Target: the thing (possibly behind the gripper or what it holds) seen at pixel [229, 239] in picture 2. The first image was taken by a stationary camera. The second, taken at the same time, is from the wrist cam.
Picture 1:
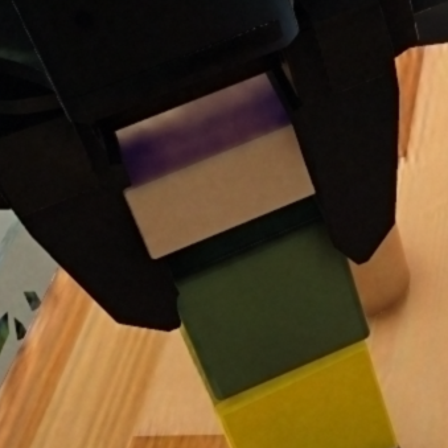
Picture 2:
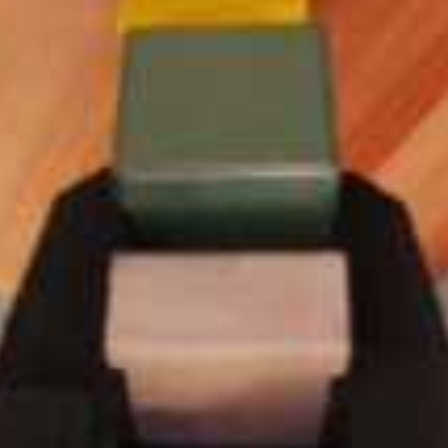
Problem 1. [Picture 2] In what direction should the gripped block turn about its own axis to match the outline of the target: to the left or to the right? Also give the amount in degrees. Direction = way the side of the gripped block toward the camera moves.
1° left

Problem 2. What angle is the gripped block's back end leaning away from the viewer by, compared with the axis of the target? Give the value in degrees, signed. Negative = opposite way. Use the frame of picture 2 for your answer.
1

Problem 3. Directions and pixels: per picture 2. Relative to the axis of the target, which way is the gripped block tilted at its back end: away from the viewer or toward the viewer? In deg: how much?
1° away

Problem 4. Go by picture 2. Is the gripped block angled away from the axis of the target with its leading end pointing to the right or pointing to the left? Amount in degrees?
0°

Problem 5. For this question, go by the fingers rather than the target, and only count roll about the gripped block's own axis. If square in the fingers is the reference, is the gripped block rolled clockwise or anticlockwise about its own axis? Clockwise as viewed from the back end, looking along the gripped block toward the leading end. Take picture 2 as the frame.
Anticlockwise

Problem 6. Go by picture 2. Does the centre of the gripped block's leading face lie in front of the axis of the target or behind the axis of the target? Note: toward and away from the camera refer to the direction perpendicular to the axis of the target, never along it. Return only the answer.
Behind

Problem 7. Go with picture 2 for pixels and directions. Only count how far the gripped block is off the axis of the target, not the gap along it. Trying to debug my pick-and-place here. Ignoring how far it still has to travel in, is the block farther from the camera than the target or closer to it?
Farther

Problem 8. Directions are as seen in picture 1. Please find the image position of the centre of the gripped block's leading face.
[219, 176]

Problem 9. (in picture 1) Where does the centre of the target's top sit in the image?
[226, 201]

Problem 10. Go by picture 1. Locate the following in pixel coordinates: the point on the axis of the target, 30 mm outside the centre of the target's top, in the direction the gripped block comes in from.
[171, 56]

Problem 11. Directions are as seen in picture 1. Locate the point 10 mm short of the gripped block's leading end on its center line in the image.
[201, 129]

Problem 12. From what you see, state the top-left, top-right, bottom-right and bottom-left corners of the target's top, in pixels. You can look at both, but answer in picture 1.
[128, 191], [281, 127], [335, 212], [164, 284]

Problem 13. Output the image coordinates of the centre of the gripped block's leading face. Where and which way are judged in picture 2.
[230, 309]

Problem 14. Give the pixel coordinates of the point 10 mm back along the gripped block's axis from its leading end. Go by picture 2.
[229, 373]

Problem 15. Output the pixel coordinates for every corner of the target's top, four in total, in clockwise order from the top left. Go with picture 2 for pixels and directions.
[108, 173], [342, 168], [333, 296], [134, 299]

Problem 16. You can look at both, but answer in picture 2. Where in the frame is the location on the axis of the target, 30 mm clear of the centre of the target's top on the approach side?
[226, 435]

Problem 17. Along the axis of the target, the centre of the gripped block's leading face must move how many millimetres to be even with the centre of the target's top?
8.5 mm

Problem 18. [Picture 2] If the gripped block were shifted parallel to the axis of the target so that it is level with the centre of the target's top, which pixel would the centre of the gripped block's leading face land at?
[231, 259]

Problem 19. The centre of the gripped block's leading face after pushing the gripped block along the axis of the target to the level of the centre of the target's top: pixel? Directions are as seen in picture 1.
[234, 215]

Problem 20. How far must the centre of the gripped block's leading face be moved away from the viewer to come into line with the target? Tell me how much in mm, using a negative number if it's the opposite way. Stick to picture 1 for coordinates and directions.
4.7
